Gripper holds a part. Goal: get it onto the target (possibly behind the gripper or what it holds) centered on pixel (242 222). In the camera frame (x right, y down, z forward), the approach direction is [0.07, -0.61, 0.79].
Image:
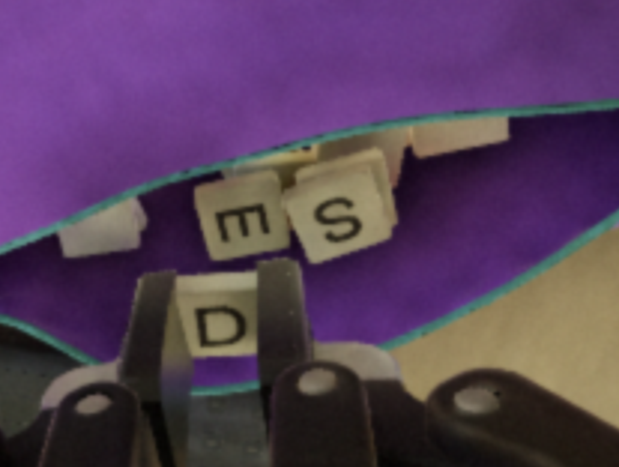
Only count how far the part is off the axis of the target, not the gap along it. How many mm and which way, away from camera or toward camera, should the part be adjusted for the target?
2.9 mm away from the camera.

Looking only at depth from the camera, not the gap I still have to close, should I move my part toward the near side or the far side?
Toward the far side.

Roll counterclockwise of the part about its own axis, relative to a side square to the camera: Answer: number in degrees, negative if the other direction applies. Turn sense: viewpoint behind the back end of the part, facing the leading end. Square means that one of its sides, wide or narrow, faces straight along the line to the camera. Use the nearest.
3

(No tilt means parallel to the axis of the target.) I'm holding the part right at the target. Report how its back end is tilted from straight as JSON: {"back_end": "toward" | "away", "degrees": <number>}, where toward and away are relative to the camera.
{"back_end": "away", "degrees": 9}

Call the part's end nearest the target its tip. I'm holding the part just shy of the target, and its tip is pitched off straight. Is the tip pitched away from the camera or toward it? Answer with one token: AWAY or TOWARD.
TOWARD

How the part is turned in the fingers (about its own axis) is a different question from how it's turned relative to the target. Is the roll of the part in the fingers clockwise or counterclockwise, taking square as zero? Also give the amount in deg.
Clockwise, 4°

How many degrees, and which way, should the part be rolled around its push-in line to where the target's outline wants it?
8° counterclockwise.
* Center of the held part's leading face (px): [222, 307]
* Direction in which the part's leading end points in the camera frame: [0.05, -0.73, 0.68]
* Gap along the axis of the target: 34.0 mm
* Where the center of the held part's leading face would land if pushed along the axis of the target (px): [221, 212]
